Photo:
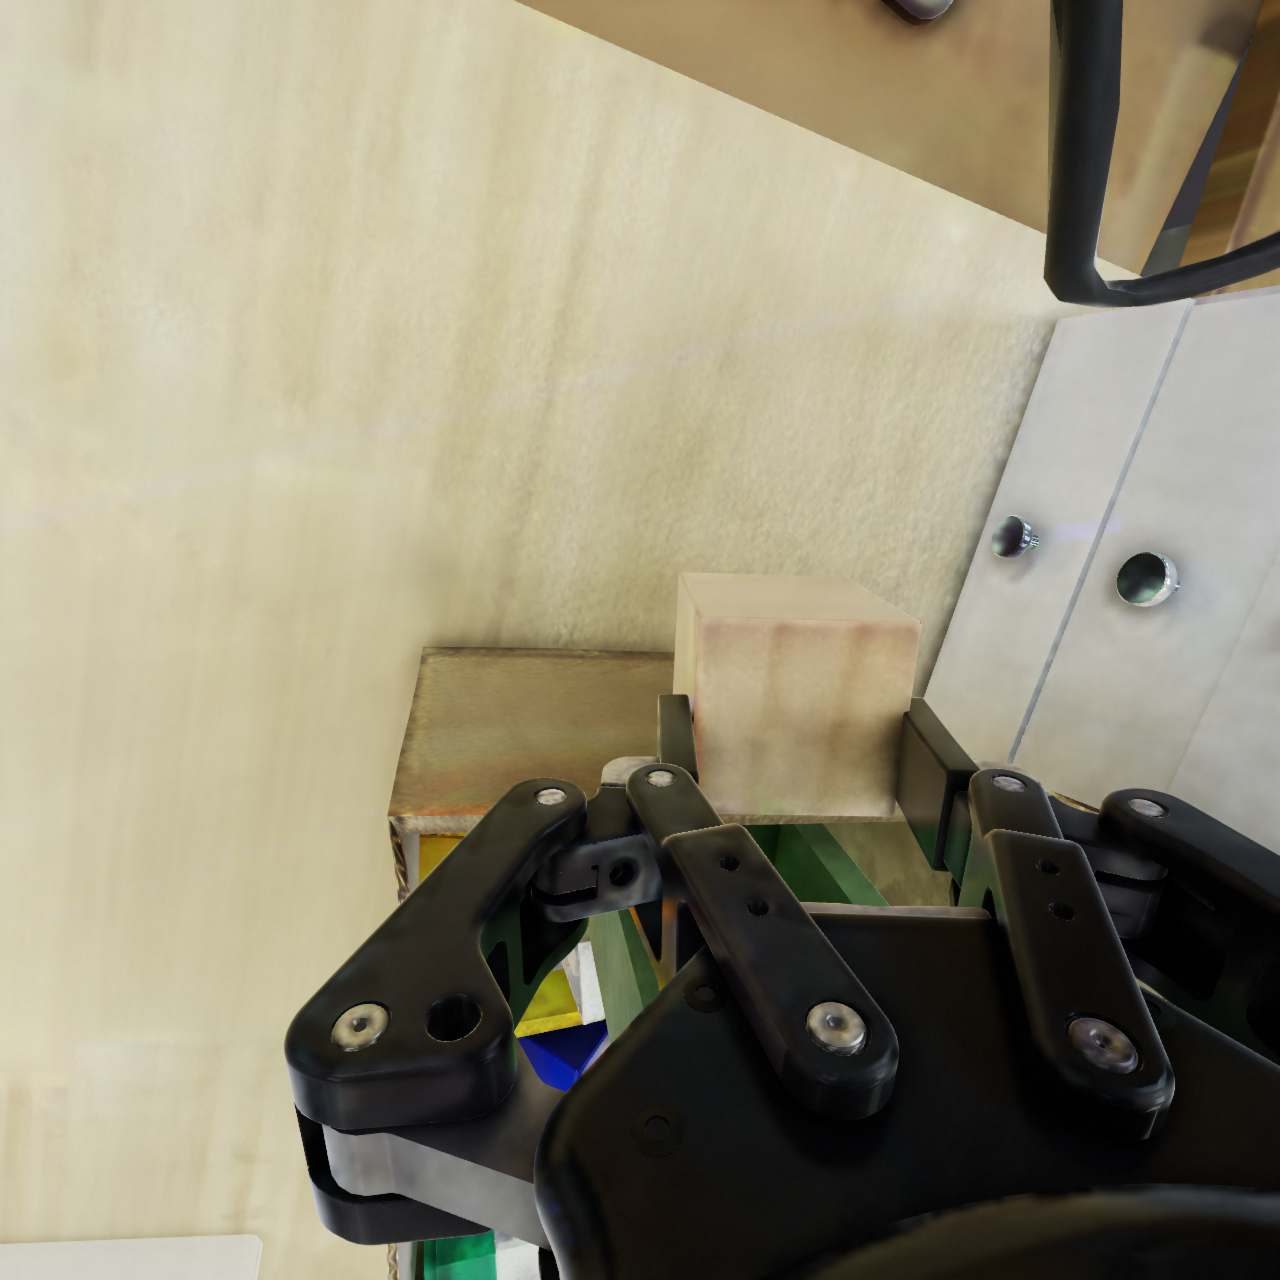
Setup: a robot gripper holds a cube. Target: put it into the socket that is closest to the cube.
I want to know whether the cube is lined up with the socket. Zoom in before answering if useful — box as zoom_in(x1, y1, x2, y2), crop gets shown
zoom_in(500, 540, 1030, 1070)
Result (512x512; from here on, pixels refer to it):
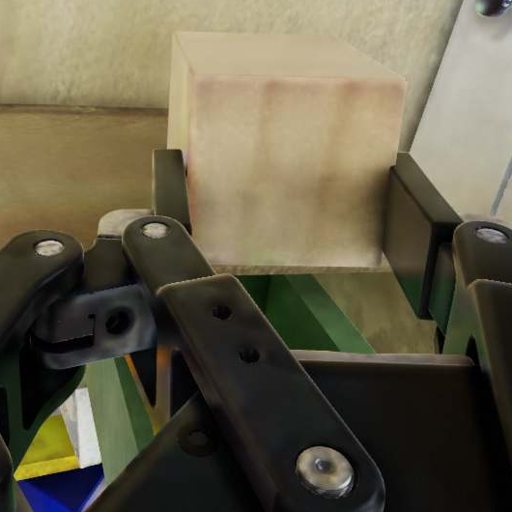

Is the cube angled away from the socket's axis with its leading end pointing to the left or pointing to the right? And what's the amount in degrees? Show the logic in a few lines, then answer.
Leading end at x=259, y=218
30 mm back along its center line: x=269, y=112
If it were straight, that would be at x=275, y=113
The difference has a component of 6.7 px to the left
At about 3.94 px/mm, that's 6.7 / 3.94 = 1.7 mm
Its back end leans asin(1.7 / 30) = 3° that way, so its leading end points to the right
So: 3 degrees right

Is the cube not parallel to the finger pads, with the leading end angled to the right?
no

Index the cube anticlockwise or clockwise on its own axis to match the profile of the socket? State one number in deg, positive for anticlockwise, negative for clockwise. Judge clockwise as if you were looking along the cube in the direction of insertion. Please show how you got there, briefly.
Across its leading end, its midline runs from x=171, y=216 to x=346, y=220
Matched to the socket, that would run from x=174, y=223 to x=340, y=213
So it's rolled about 10° clockwise
So: 10

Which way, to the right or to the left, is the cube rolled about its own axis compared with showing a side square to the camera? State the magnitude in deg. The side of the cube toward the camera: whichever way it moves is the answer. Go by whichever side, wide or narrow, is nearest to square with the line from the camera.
14 degrees right

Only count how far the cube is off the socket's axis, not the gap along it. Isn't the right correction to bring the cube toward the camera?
Yes

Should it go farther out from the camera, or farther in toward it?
Farther in toward the camera, 4.5 mm.

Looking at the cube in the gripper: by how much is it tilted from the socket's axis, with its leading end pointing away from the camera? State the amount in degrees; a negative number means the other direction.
0

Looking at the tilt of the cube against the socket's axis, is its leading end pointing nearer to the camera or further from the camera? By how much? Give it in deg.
0 degrees
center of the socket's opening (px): x=228, y=312
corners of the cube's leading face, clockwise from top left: x=165, y=179, x=319, y=183, x=381, y=268, x=180, y=265
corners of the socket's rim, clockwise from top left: x=124, y=265, x=273, y=260, x=355, y=371, x=166, y=384
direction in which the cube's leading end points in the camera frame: [-0.03, 0.96, 0.27]
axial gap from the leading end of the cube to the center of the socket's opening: 27.7 mm
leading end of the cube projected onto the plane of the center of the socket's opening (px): x=245, y=307
